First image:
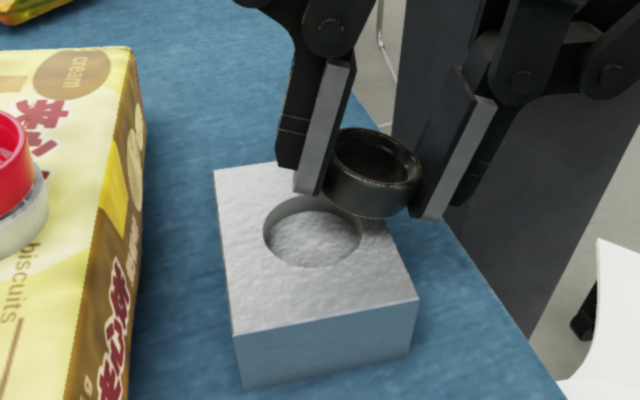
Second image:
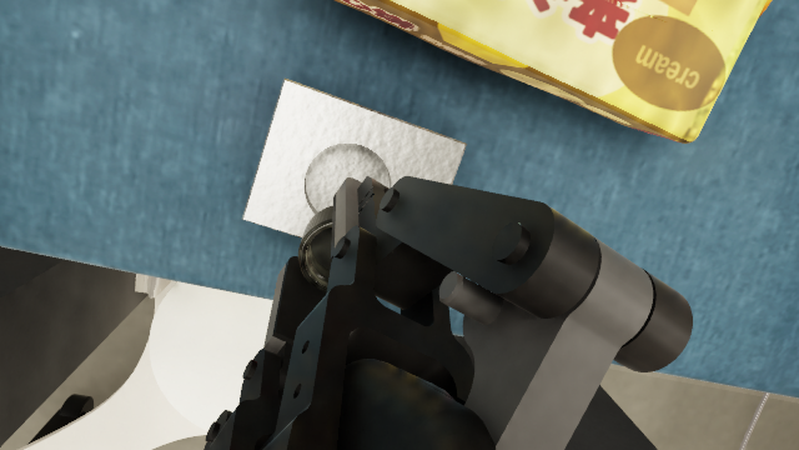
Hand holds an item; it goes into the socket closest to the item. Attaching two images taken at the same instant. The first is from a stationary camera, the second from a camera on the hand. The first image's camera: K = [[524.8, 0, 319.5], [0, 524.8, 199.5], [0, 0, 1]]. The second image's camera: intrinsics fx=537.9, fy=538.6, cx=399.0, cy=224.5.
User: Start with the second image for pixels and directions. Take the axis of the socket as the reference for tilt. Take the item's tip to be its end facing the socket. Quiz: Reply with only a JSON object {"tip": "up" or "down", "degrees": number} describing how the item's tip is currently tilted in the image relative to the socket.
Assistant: {"tip": "up", "degrees": 15}
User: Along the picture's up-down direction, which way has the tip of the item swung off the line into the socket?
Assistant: Upward
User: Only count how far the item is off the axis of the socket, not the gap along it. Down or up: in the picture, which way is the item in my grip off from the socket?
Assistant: down
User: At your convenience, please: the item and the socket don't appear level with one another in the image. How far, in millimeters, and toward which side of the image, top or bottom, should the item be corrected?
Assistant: Toward the top, 15.6 mm
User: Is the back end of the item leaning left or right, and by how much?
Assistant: Left, 3°
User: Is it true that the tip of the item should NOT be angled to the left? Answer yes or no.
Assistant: no
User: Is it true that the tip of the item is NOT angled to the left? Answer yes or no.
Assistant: yes
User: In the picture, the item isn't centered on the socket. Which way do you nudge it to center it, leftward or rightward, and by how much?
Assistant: Rightward, 1.1 mm
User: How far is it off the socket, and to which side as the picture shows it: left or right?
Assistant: 1.1 mm to the left
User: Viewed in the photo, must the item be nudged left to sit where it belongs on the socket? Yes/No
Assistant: No
